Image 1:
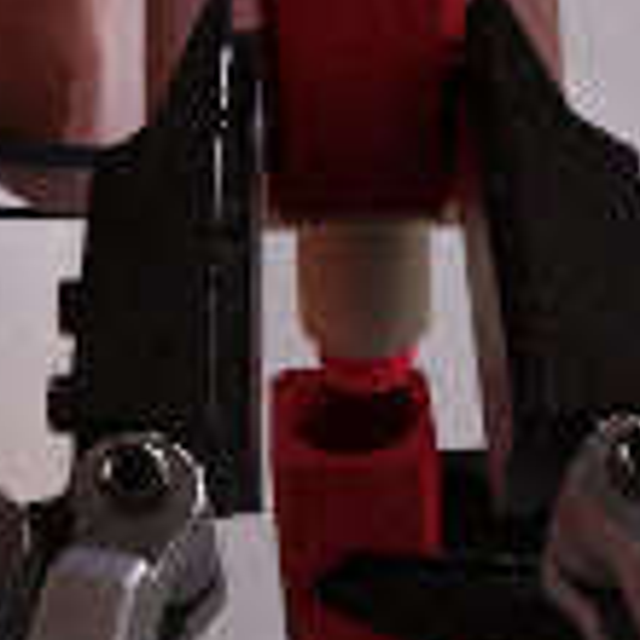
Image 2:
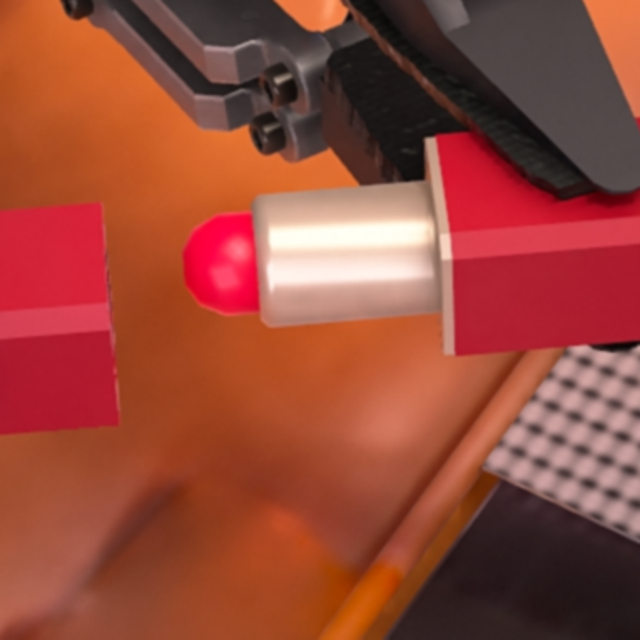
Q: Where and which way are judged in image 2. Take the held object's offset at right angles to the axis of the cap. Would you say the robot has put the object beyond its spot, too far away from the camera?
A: Yes
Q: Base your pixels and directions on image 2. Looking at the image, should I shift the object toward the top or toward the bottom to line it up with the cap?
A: Shift it toward the bottom of the image.
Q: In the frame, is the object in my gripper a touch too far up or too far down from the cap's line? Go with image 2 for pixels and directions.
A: up
